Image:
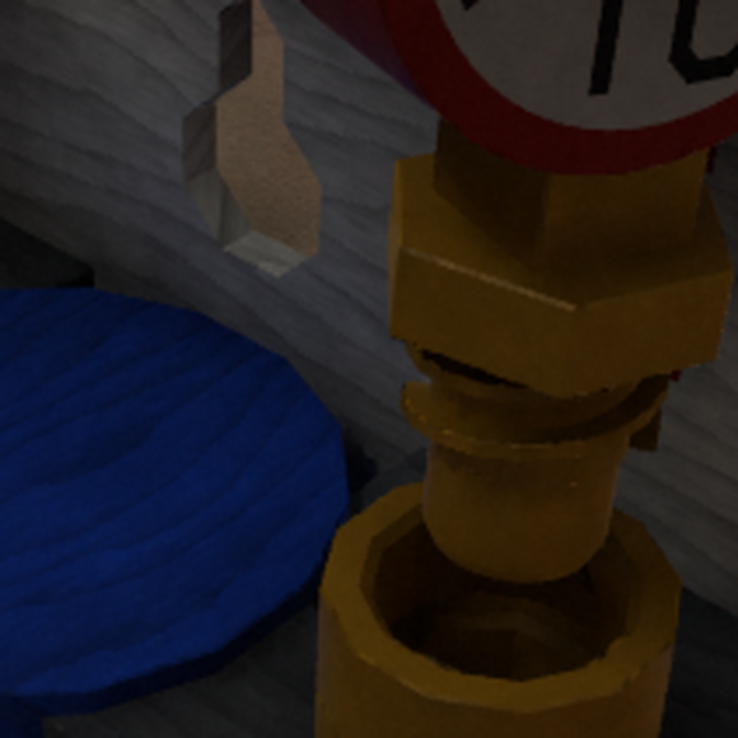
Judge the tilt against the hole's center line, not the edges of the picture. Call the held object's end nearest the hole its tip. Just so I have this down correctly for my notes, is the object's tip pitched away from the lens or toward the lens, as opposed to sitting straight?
Toward

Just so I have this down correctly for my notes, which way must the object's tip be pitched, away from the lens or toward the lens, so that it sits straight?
Away

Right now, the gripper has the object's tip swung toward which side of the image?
Left

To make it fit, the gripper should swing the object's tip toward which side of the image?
Right

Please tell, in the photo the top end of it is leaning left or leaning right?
right
